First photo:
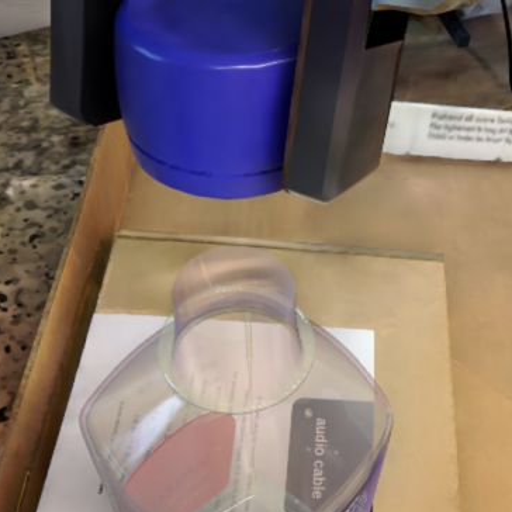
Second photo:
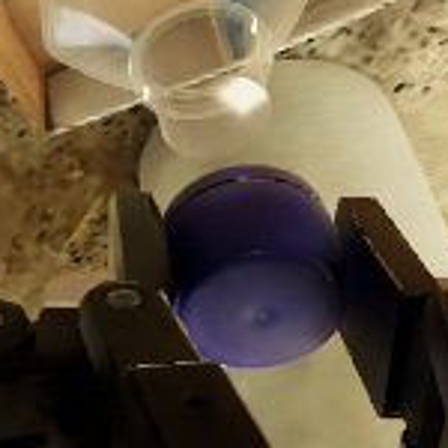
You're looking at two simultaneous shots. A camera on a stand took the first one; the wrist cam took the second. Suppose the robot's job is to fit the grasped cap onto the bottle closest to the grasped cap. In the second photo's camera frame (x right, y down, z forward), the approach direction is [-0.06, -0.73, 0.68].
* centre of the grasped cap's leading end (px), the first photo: (230, 144)
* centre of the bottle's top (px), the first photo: (234, 290)
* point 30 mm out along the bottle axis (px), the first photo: (228, 172)
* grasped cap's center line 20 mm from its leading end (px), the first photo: (224, 22)
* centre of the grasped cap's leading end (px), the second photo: (242, 227)
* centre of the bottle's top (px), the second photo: (215, 119)
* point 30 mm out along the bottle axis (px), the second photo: (244, 227)
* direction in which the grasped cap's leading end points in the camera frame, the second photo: [0.01, -0.65, 0.76]
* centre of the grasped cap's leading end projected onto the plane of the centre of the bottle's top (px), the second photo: (210, 108)
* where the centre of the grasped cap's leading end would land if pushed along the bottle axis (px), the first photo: (236, 275)

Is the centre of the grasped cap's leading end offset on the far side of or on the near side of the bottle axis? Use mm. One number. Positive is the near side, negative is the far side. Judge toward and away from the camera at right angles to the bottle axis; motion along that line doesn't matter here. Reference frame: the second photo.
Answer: 3

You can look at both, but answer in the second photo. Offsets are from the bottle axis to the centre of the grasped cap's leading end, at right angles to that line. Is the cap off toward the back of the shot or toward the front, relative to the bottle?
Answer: Toward the front

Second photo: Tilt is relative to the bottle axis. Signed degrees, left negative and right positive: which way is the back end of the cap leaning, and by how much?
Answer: -2°

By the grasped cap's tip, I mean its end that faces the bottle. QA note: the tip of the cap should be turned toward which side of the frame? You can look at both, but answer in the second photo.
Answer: Left

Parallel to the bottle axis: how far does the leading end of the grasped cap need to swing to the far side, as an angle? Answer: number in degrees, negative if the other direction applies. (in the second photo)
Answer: -8

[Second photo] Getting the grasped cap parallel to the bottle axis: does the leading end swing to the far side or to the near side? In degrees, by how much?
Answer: near side, 8°
